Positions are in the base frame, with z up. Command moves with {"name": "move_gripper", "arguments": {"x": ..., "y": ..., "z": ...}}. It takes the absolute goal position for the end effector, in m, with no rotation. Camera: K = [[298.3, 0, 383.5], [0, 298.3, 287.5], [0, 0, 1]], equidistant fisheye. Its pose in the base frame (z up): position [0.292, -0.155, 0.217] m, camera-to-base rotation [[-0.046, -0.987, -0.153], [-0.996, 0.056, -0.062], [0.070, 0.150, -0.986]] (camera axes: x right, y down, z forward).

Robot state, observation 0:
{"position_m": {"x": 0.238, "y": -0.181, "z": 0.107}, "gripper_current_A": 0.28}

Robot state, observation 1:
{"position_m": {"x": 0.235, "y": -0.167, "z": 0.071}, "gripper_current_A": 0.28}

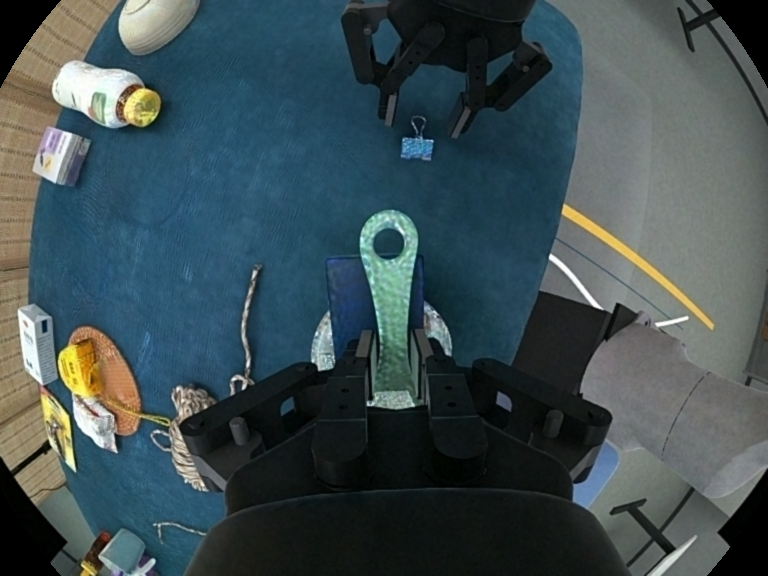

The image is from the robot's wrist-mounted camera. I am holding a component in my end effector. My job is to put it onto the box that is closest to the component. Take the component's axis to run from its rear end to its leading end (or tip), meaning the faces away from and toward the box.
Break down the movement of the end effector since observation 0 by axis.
{"x": -0.003, "y": 0.014, "z": -0.036}
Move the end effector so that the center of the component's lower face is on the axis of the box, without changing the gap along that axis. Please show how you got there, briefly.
Now at {"x": 0.235, "y": -0.167, "z": 0.071}
Move by {"x": -0.019, "y": 0.007, "z": 0.000}
x: 0.235 - 0.019 = 0.216
y: -0.167 + 0.007 = -0.160
z: 0.071 + 0.000 = 0.071
So: {"name": "move_gripper", "arguments": {"x": 0.216, "y": -0.160, "z": 0.071}}
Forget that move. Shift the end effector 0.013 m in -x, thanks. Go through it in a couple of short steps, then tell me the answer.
Now at {"x": 0.235, "y": -0.167, "z": 0.071}
Move by {"x": -0.013, "y": 0.000, "z": 0.000}
x: 0.235 - 0.013 = 0.222
y: -0.167 + 0.000 = -0.167
z: 0.071 + 0.000 = 0.071
So: {"name": "move_gripper", "arguments": {"x": 0.222, "y": -0.167, "z": 0.071}}
